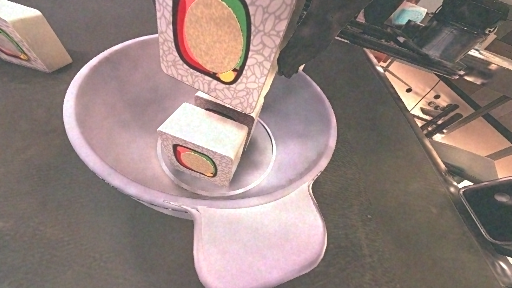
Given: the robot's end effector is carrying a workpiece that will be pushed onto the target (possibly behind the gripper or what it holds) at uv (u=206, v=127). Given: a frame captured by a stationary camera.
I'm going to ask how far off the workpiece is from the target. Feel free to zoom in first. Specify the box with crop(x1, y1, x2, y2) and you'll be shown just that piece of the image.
crop(90, 0, 310, 220)
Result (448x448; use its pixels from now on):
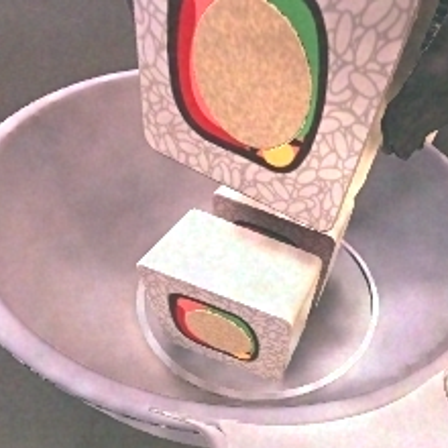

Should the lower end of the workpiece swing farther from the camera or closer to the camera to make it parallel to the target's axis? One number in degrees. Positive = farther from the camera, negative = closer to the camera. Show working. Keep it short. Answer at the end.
If it were straight, the workpiece would be seen about 50° from end-on
It's seen about 56° from end-on
Its upper end leans 56 - 50 = 6° farther from the camera, so its lower end points closer to the camera
So: +6

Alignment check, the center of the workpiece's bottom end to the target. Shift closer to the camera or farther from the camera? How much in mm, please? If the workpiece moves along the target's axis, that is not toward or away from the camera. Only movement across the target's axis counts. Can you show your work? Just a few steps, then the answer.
Lower end at (270, 216), target at (238, 259)
Gap along the axis ≈ 2.1 mm
Pushed straight on, it lands at (270, 222)
Its miss has a component of 39.2 px farther from the camera
Scale that way ≈ 2.82 px/mm
Offset = 39.2 / 2.82 = 13.9 mm
So: 13.9 mm closer

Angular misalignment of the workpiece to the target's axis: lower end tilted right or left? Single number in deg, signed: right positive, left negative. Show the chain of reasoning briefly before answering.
Lower end at (270, 216)
30 mm back along its center line: (297, 92)
If it were straight, that would be at (280, 93)
The difference has a component of 18.0 px right
At about 5.26 px/mm, that's 18.0 / 5.26 = 3.4 mm
Its upper end leans asin(3.4 / 30) = 7° that way, so its lower end points left
So: -7

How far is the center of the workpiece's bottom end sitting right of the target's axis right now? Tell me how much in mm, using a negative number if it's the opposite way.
+7.4

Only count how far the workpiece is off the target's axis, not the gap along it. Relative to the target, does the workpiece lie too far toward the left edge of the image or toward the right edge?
It lies too far toward the right edge.

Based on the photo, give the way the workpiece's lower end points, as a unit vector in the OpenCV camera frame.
[-0.32, 0.66, 0.68]

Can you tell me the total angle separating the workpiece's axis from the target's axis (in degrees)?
9
